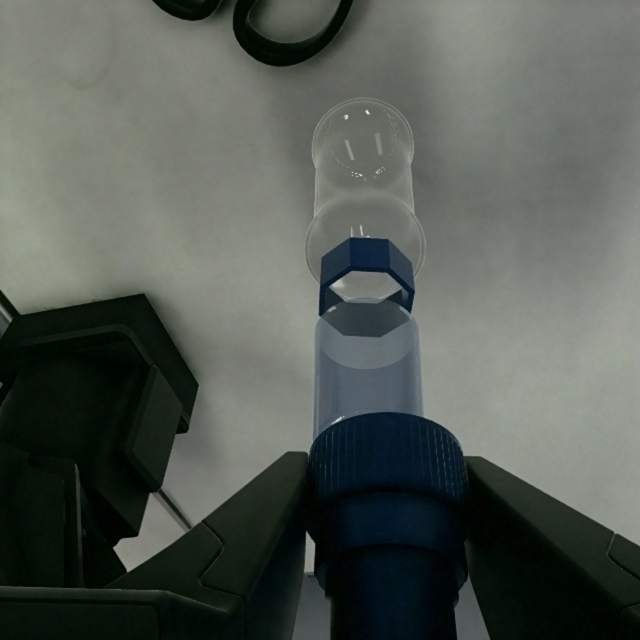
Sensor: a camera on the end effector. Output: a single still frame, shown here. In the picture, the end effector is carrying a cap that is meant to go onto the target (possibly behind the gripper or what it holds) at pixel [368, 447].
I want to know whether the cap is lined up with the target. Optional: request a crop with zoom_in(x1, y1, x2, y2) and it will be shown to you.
zoom_in(210, 310, 540, 640)
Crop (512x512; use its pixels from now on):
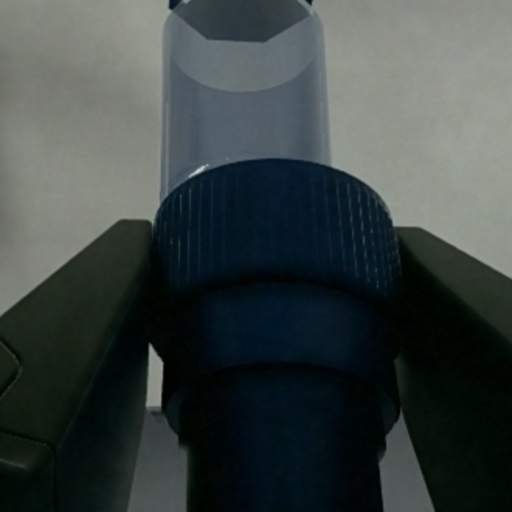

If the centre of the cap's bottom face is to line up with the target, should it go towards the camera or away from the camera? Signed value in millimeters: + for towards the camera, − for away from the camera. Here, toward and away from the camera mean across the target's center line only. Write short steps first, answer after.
Leading end at (271, 232), target at (246, 212)
Gap along the axis ≈ 0.9 mm
Pushed straight on, it lands at (271, 225)
Its miss has a component of 12.8 px away from the camera
Scale that way ≈ 4.91 px/mm
Offset = 12.8 / 4.91 = 2.6 mm
Final answer: +2.6

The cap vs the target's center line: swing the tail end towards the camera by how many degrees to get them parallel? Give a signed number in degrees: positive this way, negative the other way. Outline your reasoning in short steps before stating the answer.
If it were straight, the cap would be seen about 57° from end-on
It's seen about 55° from end-on
Its tail end leans 57 - 55 = 2° towards the camera, so its leading end points away from the camera
Final answer: -2
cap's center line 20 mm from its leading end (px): (278, 398)
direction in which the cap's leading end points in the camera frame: [0.04, -0.67, 0.74]
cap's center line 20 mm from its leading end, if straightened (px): (279, 400)
